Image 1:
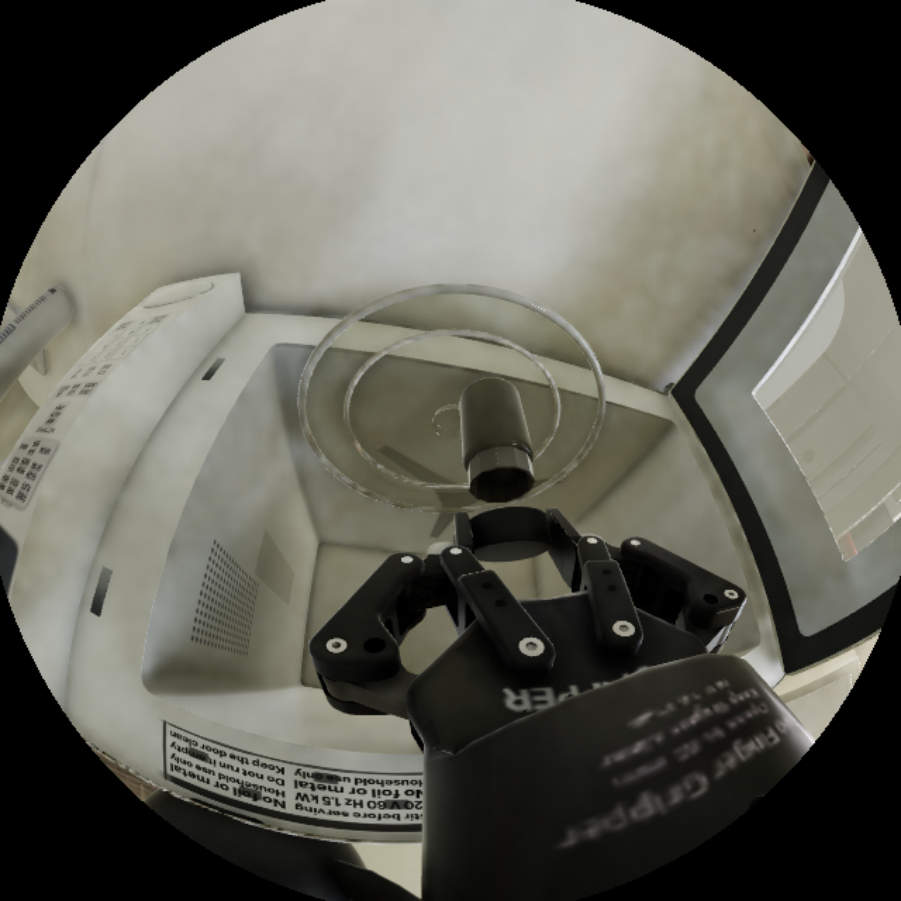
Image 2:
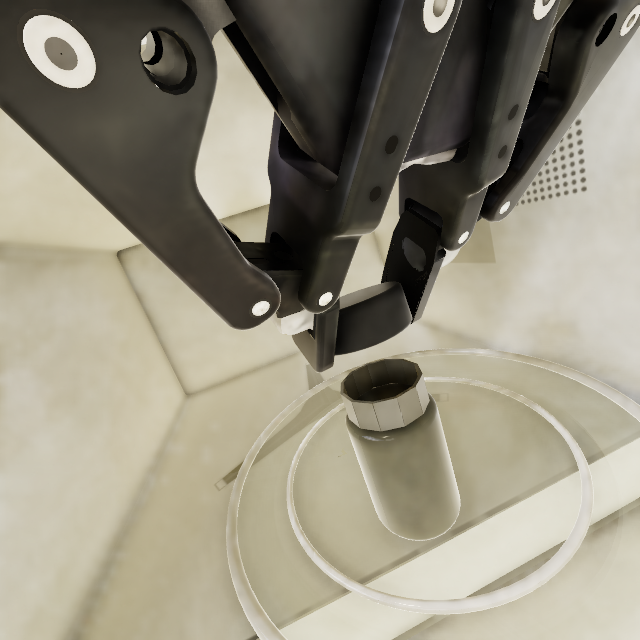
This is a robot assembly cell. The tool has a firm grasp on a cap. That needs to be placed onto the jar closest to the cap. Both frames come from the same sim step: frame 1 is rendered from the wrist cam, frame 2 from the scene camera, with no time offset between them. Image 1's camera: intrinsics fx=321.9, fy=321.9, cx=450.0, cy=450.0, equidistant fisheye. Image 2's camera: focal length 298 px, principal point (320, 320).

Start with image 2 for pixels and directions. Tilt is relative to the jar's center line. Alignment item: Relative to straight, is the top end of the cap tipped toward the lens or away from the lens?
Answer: The top end is tipped 6° away from the lens.

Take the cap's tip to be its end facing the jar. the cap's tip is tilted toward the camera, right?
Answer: yes

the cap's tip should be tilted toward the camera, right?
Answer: no

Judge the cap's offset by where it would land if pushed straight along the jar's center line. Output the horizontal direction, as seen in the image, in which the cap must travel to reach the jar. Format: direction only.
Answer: right

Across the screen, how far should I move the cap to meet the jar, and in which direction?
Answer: 1.1 mm to the right

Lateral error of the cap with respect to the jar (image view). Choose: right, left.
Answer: Left

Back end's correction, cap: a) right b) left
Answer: a
